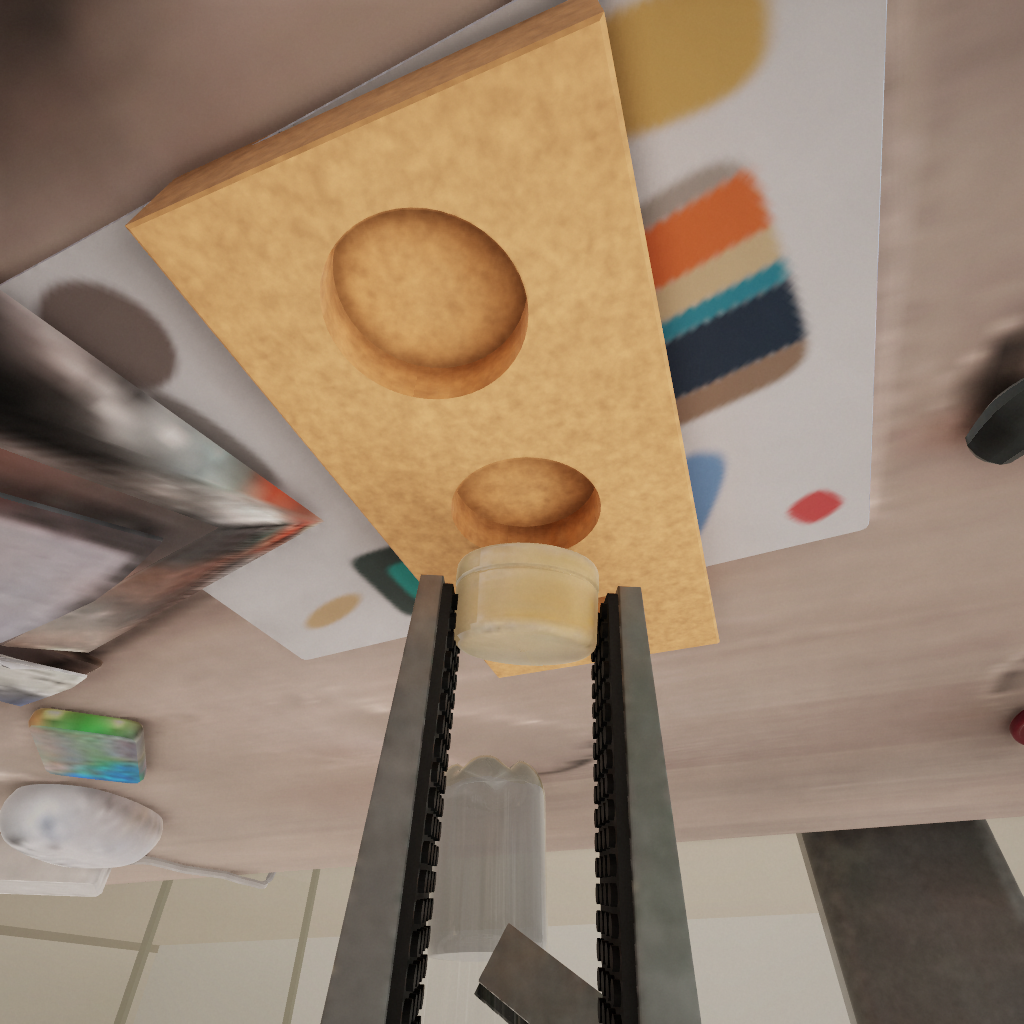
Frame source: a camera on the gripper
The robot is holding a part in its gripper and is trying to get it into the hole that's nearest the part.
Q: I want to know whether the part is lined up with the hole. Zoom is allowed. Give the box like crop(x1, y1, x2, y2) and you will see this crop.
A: crop(410, 430, 710, 730)
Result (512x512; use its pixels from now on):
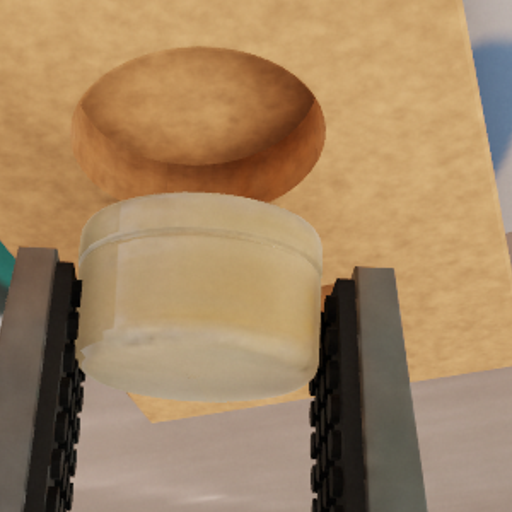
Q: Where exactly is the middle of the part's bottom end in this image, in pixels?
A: [200, 240]
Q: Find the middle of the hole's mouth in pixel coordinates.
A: [197, 140]
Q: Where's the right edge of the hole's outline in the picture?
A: [325, 138]
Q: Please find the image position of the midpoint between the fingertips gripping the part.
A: [201, 313]
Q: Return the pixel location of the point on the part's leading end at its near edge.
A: [198, 189]
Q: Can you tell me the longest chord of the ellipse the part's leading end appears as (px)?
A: 241
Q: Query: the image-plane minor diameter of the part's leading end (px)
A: 91
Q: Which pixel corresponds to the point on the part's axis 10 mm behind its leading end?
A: [197, 317]
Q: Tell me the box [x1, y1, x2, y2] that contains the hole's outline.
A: [70, 46, 325, 217]
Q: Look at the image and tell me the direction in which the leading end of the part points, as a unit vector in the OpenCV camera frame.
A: [0.05, -0.88, 0.47]
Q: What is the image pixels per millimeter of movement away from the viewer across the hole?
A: 4.8
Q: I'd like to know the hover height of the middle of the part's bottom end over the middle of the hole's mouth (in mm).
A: 17
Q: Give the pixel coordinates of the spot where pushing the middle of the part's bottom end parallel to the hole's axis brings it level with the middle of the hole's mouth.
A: [199, 140]
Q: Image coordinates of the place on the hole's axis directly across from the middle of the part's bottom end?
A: [199, 240]
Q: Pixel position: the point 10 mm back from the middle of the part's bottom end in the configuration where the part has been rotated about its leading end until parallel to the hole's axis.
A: [202, 309]
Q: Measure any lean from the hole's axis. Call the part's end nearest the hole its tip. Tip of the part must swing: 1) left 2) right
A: 1
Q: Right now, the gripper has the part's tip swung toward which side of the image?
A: Right
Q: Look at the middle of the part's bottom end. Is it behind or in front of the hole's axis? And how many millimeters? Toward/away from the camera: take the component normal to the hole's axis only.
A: 0 mm
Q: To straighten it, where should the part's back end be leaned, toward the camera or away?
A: It should be leaned toward the camera.
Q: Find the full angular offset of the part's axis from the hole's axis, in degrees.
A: 14
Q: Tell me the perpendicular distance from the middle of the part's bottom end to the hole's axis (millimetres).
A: 0
